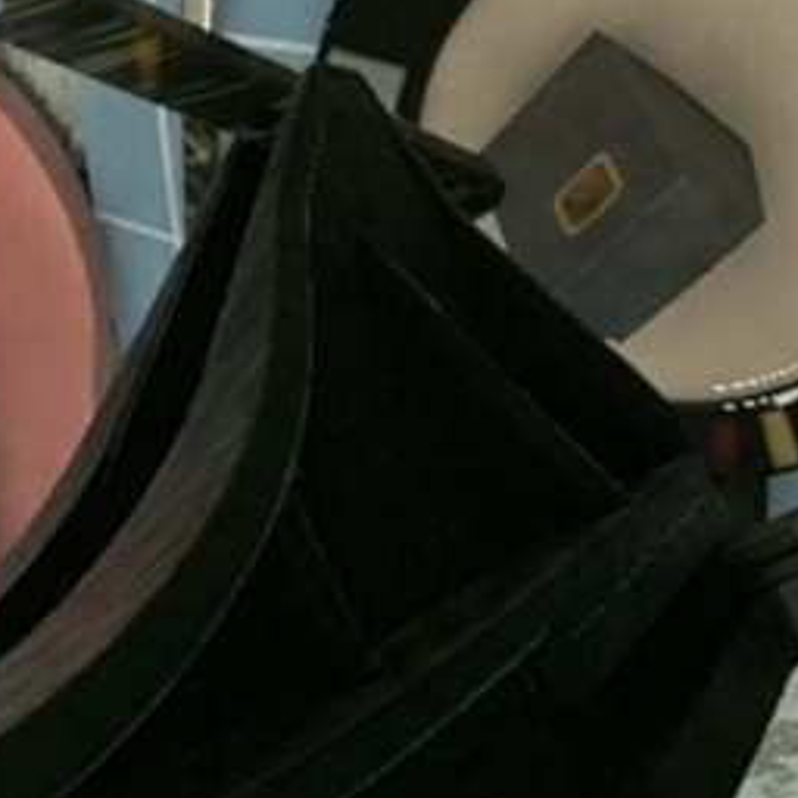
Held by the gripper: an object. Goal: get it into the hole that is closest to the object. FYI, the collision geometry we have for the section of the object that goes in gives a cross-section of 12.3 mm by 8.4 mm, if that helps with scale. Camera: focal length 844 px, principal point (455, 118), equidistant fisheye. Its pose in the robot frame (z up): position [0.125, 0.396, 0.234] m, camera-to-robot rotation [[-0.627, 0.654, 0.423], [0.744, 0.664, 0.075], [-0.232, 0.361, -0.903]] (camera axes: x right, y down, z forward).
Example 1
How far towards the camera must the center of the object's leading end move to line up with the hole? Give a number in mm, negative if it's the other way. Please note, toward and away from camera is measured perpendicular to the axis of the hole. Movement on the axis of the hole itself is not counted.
-3

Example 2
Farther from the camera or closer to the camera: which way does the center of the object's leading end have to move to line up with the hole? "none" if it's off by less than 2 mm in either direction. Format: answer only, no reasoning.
Farther

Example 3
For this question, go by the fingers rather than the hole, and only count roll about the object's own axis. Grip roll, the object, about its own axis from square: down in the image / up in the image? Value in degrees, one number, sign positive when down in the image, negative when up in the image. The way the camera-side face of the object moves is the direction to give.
-8

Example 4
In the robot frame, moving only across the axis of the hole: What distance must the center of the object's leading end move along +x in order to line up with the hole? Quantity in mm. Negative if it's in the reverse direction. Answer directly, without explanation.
-5

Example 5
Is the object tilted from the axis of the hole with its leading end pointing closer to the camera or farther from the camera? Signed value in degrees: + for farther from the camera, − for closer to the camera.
12

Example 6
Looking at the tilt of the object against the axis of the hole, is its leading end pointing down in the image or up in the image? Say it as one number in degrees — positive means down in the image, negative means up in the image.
0

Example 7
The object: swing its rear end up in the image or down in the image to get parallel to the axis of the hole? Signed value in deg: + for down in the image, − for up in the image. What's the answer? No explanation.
0

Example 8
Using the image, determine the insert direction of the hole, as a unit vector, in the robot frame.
[0.00, 0.84, -0.54]

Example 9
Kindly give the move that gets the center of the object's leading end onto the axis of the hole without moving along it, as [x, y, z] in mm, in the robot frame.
[-5.4, -4.1, -6.3]

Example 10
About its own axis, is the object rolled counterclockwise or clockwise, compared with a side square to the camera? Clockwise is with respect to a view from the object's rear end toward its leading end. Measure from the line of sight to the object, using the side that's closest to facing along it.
Clockwise

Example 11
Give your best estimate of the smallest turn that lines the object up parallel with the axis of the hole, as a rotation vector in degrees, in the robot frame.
[10, 4, 6]

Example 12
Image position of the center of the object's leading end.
(488, 196)

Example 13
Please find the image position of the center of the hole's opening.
(587, 194)

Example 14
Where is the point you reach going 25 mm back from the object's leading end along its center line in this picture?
(405, 161)

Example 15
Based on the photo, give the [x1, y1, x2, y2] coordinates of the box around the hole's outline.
[558, 157, 617, 232]

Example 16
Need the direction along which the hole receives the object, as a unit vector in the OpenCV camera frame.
[0.75, 0.36, 0.55]

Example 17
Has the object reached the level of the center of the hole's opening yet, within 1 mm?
No

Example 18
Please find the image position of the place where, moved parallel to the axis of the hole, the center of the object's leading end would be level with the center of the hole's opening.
(580, 234)
